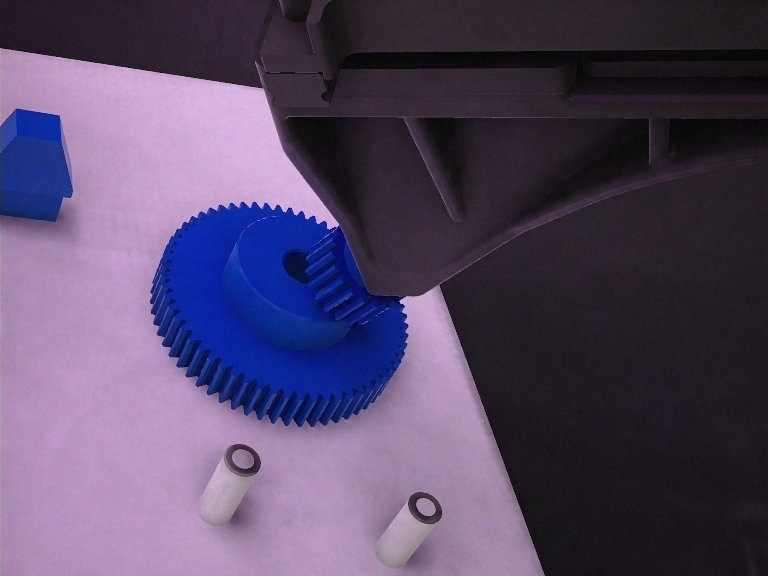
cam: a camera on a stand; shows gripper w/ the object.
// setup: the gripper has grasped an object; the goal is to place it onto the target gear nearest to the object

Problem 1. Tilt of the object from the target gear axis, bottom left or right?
left
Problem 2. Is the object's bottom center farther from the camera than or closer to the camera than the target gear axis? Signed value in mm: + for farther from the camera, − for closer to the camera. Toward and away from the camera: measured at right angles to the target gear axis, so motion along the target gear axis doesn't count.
-3.4
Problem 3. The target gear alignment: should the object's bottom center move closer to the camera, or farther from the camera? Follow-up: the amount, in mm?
farther, 3.4 mm
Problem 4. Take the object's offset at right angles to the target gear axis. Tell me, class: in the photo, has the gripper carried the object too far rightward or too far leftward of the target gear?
It has carried it too far rightward.
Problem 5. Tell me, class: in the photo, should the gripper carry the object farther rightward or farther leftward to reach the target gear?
It should carry it farther leftward.
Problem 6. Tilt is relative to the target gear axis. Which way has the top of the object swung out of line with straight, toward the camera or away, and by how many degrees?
Toward the camera, 8°
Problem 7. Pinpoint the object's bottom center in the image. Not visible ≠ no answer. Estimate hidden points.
(345, 280)
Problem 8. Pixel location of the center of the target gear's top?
(304, 266)
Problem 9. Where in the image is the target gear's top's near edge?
(279, 309)
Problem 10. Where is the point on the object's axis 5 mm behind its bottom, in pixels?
(358, 271)
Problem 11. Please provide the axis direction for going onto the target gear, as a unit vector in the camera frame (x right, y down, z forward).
[-0.38, 0.65, 0.65]
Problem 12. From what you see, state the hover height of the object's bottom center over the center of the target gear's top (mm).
5.2 mm
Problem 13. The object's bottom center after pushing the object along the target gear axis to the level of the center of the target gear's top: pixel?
(337, 295)
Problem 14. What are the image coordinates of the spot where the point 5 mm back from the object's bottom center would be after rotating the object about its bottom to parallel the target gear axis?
(353, 265)
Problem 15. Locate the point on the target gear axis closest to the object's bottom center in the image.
(312, 251)
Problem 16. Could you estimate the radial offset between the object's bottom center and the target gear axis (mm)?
10.5 mm
